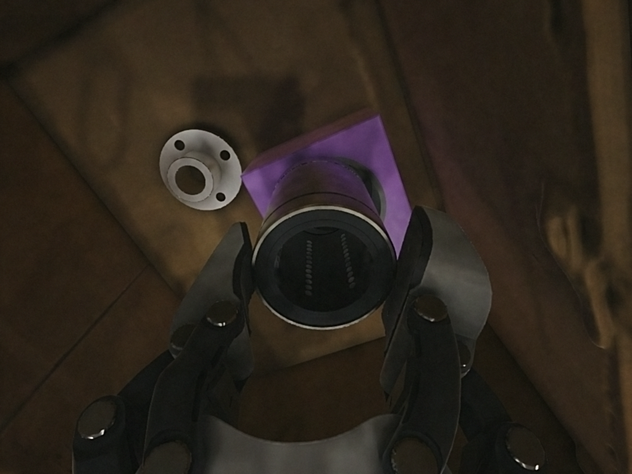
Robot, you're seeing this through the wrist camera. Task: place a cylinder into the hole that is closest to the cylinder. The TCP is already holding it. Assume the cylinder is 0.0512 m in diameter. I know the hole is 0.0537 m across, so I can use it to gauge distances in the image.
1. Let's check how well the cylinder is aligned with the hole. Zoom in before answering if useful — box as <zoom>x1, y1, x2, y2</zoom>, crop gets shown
<zoom>220, 70, 430, 280</zoom>
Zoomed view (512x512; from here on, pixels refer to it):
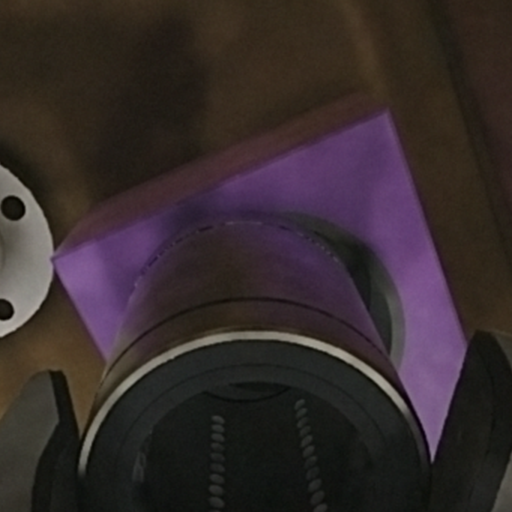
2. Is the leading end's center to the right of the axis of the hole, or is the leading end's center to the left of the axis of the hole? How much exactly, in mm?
6.4 mm left
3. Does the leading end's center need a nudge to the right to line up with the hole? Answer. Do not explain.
yes
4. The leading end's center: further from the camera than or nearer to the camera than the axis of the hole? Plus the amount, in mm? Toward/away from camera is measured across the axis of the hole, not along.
5.5 mm nearer
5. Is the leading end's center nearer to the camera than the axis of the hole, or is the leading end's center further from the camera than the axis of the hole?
nearer
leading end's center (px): (243, 325)
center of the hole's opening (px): (273, 343)
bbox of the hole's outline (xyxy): [155, 225, 392, 446]
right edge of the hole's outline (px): (392, 335)
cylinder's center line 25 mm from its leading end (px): (246, 370)
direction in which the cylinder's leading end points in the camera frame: [-0.01, -0.44, 0.90]
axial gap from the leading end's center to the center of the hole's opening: 2.2 mm
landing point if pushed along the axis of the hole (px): (243, 322)
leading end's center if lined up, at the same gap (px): (273, 347)
